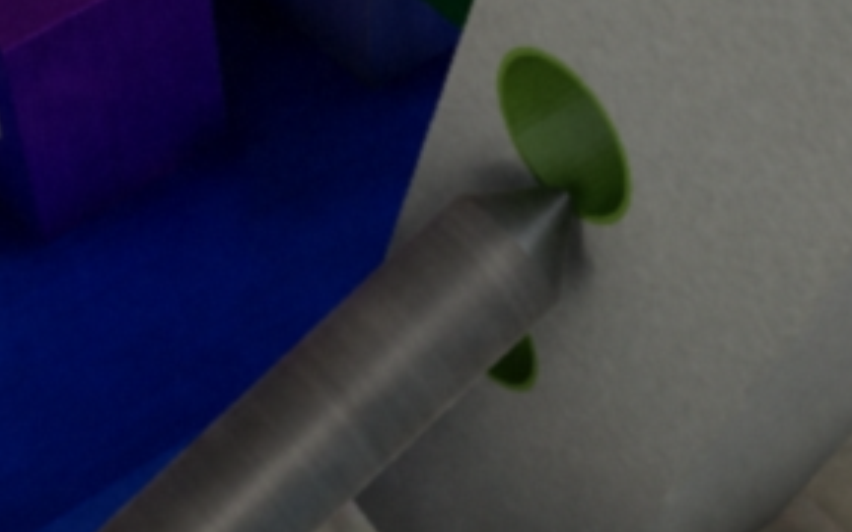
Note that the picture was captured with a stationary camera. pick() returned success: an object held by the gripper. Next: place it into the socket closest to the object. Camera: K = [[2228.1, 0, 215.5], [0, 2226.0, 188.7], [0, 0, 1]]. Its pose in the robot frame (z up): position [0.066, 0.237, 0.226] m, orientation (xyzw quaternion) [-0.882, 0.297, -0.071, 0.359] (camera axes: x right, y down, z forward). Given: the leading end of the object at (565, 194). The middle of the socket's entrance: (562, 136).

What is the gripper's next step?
Swing the object's tail end 11 degrees toward the top of the picture and 17 degrees nearer to the camera, pivoting on its leading end. Move the object 4.0 mm toward the top of the picture and 4.1 mm nearer to the camera. Then slide it straight in.
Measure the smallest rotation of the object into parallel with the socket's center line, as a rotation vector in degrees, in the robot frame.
[0, 21, 0]
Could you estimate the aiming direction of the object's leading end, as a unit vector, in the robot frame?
[0.94, 0.00, 0.35]
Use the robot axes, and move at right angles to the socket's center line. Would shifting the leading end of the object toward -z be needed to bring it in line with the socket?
no
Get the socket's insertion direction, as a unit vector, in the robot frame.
[1.00, 0.00, 0.00]
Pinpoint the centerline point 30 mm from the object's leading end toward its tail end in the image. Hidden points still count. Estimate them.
(294, 448)
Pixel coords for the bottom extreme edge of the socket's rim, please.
(611, 214)
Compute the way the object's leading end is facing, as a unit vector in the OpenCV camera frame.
[0.73, -0.68, 0.06]
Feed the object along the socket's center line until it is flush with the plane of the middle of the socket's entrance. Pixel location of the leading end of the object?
(568, 191)
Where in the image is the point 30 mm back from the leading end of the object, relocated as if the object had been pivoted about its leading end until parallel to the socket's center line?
(266, 380)
